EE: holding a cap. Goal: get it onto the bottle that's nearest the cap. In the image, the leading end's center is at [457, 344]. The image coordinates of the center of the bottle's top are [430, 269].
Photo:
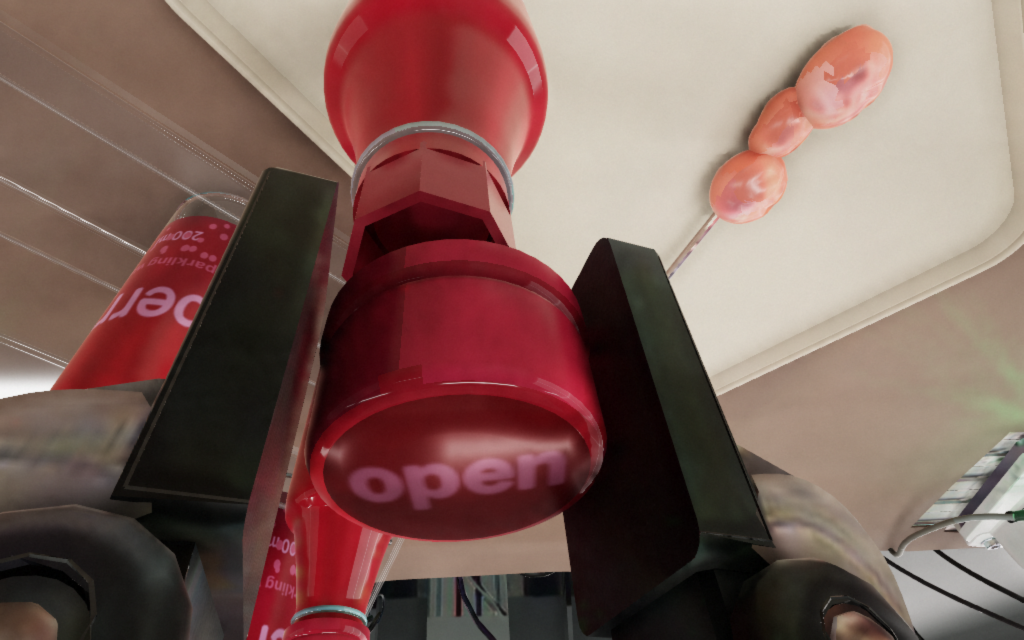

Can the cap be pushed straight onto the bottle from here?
Not yet. Shift the cap 4 mm to the left and 2 mm further from the camera. Then guide it straight on.
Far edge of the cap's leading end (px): [454, 421]
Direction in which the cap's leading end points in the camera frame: [-0.09, -0.68, 0.73]
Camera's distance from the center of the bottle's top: 7.8 cm
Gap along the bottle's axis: 16 mm
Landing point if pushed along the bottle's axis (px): [456, 261]
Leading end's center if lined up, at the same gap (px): [426, 353]
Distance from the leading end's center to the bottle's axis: 4 mm
